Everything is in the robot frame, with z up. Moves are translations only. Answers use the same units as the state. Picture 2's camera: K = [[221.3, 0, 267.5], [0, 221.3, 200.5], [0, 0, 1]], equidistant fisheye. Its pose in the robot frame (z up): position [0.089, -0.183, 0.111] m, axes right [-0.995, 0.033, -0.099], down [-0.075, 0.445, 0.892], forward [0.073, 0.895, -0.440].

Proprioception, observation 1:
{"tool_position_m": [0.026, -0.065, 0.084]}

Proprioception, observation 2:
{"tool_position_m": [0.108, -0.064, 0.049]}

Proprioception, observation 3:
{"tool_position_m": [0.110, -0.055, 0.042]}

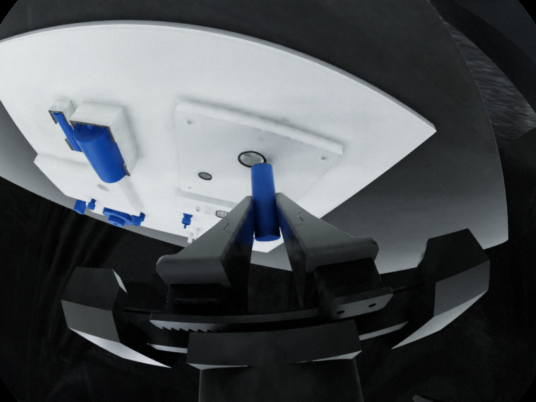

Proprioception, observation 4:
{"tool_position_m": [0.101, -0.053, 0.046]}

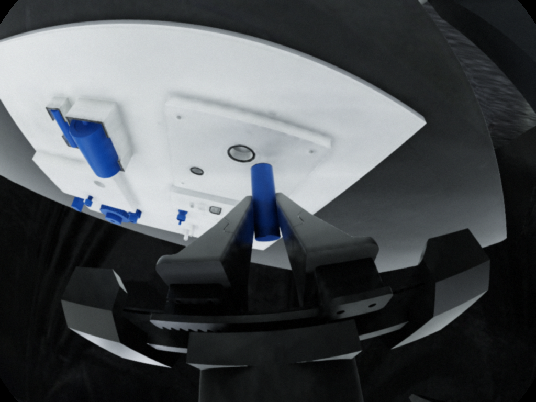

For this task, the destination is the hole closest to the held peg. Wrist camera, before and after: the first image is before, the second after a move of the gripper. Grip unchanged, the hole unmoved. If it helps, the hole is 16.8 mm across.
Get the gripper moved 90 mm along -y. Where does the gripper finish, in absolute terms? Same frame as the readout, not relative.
[0.101, -0.143, 0.046]
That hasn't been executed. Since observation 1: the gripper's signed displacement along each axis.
[0.075, 0.012, -0.038]
